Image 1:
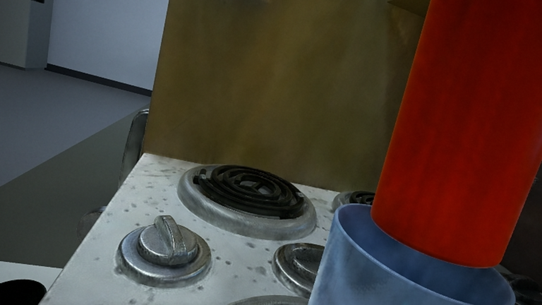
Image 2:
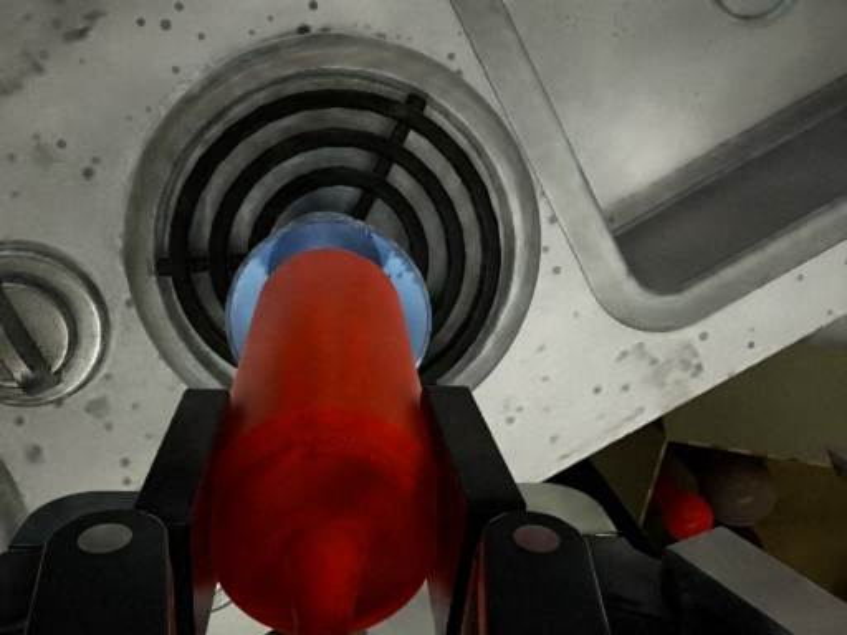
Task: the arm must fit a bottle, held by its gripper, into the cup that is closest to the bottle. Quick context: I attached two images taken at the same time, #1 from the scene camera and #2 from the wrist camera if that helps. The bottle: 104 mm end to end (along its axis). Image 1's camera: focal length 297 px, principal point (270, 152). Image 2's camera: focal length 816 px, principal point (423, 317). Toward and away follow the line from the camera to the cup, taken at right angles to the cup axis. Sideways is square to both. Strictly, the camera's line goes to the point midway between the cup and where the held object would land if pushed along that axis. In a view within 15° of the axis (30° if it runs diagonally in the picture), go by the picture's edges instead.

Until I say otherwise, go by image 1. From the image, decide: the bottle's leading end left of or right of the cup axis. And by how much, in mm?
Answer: 1.9 mm right
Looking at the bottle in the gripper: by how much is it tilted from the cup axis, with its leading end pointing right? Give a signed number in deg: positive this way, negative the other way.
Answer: 4.9
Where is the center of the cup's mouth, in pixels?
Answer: (415, 245)
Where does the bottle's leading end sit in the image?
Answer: (428, 235)
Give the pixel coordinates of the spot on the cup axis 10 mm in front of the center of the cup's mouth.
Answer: (429, 214)
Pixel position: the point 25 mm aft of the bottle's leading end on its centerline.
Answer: (457, 150)
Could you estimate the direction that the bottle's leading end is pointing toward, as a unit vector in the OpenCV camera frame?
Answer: [-0.20, 0.96, 0.20]
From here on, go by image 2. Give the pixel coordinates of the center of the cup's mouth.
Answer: (330, 320)
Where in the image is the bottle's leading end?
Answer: (329, 316)
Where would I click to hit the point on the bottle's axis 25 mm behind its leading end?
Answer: (328, 359)
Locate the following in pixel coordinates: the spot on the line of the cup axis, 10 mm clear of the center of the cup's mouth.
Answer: (330, 332)
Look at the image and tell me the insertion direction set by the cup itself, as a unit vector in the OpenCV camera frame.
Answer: [-0.12, -0.26, 0.96]
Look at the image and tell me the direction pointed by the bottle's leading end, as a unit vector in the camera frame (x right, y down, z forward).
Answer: [-0.10, -0.34, 0.93]
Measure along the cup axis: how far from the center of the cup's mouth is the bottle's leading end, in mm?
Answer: 4.1 mm
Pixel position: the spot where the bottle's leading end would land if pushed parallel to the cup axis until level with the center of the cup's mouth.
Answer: (329, 312)
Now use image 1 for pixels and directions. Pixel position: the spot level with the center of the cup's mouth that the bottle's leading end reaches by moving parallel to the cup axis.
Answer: (422, 247)
